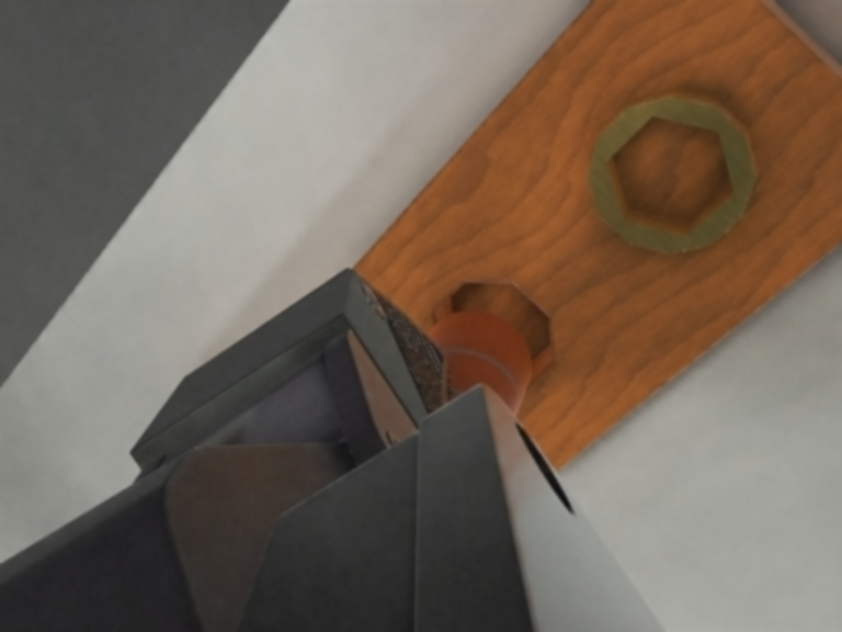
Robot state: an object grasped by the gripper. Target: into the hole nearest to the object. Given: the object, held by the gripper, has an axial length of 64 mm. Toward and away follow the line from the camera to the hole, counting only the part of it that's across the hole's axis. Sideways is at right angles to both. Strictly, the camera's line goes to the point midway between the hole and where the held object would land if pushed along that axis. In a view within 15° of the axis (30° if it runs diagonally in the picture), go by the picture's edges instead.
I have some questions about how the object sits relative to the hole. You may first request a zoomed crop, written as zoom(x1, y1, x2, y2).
zoom(360, 230, 580, 450)
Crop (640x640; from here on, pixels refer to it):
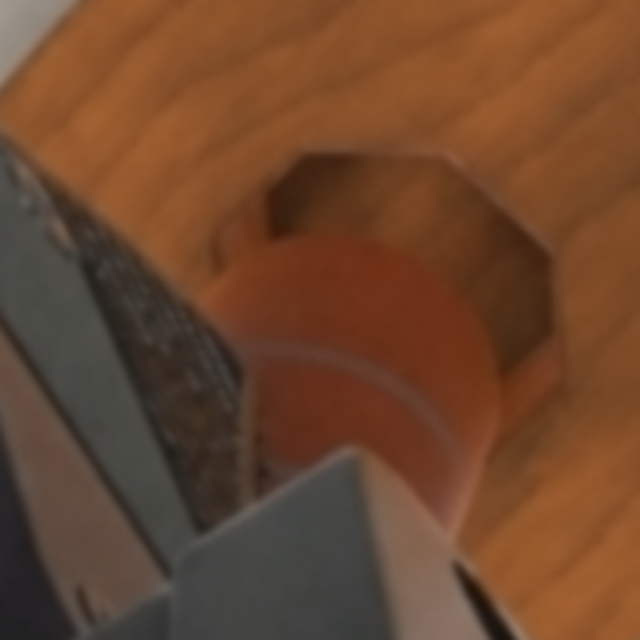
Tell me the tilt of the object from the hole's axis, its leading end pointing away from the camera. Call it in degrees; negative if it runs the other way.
4
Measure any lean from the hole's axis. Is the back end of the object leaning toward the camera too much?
Yes
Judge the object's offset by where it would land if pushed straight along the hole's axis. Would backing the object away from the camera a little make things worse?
Yes
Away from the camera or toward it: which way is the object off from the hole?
away
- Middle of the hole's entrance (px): (383, 314)
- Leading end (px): (342, 379)
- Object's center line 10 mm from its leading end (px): (312, 435)
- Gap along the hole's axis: 0.006 m
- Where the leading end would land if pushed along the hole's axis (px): (359, 346)
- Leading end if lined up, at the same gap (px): (366, 346)
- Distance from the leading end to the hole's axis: 0.003 m
